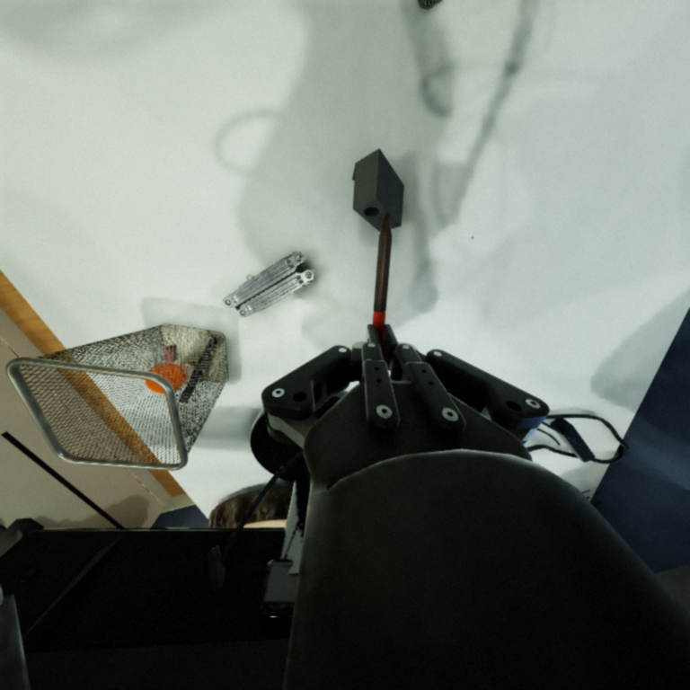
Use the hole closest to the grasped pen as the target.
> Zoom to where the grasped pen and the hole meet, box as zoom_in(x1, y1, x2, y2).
zoom_in(320, 190, 420, 290)
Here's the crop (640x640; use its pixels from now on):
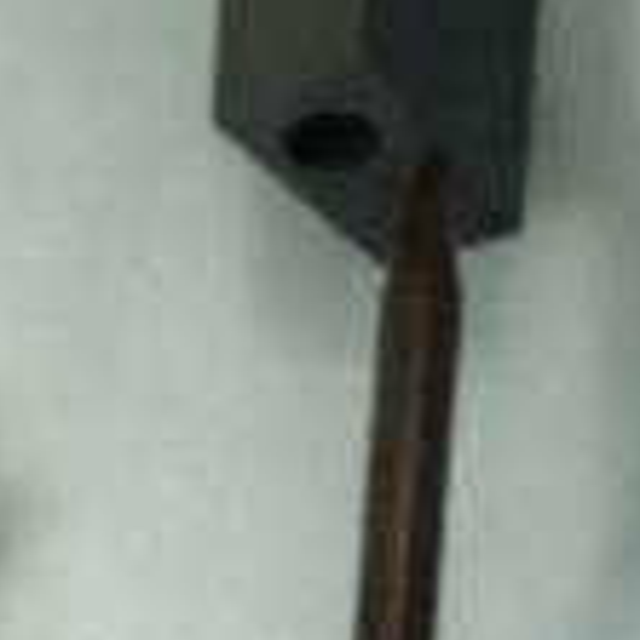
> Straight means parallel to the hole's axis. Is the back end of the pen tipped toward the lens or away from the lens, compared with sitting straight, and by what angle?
Away from the lens, 7°
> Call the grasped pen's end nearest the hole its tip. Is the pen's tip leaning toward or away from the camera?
It's leaning toward the camera.
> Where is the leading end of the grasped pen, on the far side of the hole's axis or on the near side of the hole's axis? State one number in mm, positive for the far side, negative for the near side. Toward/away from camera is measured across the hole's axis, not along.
0.0
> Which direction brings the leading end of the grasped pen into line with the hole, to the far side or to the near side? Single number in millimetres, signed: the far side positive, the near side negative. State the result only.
0.0
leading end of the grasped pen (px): (433, 147)
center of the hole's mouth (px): (331, 142)
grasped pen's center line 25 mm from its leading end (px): (415, 370)
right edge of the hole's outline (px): (381, 141)
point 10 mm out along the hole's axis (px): (326, 227)
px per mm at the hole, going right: 8.4
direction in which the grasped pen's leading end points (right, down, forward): [0.05, -0.98, -0.18]
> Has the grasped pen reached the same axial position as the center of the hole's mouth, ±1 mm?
yes
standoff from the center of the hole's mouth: 0.8 mm
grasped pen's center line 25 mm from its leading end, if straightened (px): (418, 361)
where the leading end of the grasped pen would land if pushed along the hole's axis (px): (433, 140)
